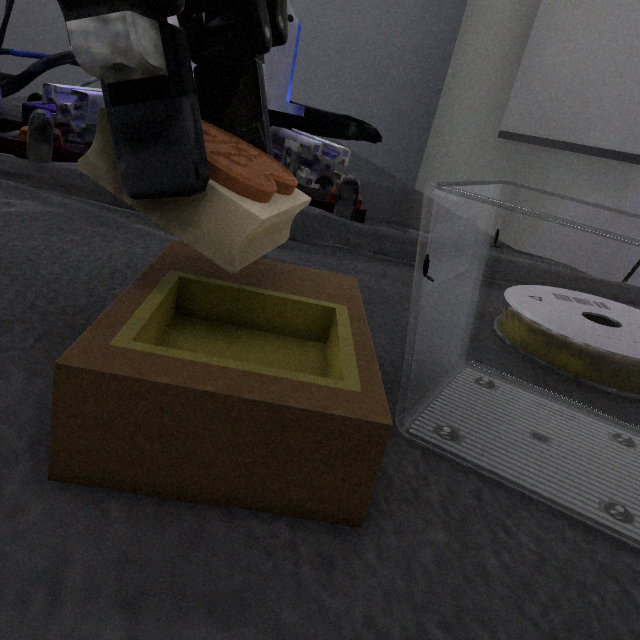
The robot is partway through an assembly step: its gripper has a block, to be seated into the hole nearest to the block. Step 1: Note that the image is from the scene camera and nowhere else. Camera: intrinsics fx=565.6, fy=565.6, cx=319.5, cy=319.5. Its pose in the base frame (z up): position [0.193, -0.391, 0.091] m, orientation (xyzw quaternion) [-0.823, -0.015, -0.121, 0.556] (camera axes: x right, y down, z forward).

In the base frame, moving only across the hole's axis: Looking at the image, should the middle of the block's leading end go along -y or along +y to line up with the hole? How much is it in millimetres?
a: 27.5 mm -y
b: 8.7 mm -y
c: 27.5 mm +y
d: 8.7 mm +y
a

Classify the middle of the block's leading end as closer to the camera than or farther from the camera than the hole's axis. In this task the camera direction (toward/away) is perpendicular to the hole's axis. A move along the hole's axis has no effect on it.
Farther

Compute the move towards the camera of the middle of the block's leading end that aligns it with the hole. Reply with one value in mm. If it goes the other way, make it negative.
+27.6

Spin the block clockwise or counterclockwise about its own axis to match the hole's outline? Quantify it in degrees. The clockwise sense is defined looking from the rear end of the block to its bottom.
14° counterclockwise

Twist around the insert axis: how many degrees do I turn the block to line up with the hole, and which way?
14°, counterclockwise

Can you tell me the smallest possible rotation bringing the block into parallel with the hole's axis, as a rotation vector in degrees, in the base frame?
[-6, -18, 0]

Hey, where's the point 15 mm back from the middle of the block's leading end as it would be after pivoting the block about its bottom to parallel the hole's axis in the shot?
[201, 159]

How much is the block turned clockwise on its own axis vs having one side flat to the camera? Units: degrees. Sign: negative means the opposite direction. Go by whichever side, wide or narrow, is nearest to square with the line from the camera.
+18

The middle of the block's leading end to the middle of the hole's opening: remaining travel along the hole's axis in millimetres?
22.4 mm

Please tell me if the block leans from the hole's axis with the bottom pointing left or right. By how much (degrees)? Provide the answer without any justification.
18° left

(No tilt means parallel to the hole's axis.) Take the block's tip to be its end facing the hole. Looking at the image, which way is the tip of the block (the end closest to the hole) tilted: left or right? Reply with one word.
left

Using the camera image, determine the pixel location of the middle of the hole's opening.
[250, 321]

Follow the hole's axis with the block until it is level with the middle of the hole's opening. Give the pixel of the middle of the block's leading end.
[185, 278]

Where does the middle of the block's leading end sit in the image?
[194, 209]

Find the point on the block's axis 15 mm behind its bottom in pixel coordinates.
[216, 166]

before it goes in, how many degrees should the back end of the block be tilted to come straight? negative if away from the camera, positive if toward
-7°

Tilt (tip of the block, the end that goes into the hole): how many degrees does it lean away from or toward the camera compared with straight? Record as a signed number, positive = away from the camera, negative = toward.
7°

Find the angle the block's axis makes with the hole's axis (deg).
19
